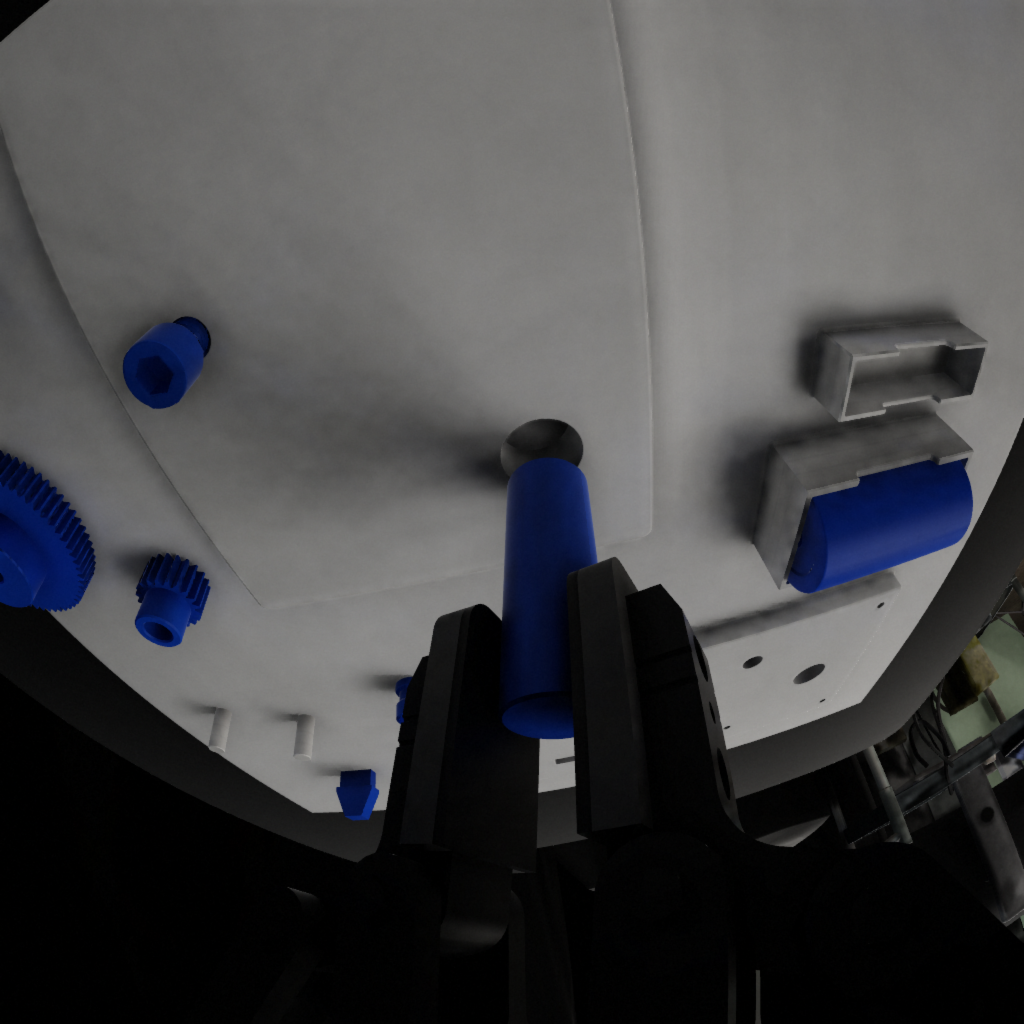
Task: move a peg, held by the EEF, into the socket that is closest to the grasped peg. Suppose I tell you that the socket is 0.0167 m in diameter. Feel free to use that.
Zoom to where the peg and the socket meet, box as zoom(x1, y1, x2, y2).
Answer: zoom(270, 330, 760, 820)
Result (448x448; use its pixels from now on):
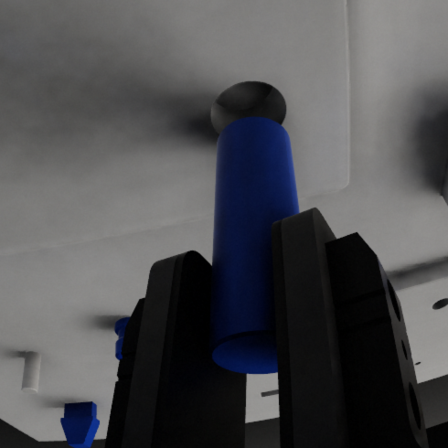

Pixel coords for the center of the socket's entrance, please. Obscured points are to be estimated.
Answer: (248, 113)

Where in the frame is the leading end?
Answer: (253, 144)

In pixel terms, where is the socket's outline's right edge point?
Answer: (285, 104)

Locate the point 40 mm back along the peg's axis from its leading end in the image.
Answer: (260, 306)

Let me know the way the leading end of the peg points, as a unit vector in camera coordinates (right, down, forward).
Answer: [0.02, -0.69, 0.73]

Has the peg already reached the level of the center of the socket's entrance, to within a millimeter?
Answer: no

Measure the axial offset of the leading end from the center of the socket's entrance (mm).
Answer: 5.8 mm

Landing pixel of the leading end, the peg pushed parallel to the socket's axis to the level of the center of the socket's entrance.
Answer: (249, 128)

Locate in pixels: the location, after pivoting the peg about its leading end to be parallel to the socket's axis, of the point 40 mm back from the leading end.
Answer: (291, 301)

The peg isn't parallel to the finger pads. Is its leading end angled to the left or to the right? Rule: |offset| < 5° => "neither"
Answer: neither

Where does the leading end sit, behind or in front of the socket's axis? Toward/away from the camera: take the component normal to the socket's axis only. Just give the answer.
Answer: behind

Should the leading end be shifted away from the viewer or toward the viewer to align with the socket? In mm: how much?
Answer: toward, 4.1 mm

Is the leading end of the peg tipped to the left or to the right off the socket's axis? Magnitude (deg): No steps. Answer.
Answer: right, 7°

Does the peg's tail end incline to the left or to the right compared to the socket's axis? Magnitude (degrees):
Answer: left, 7°
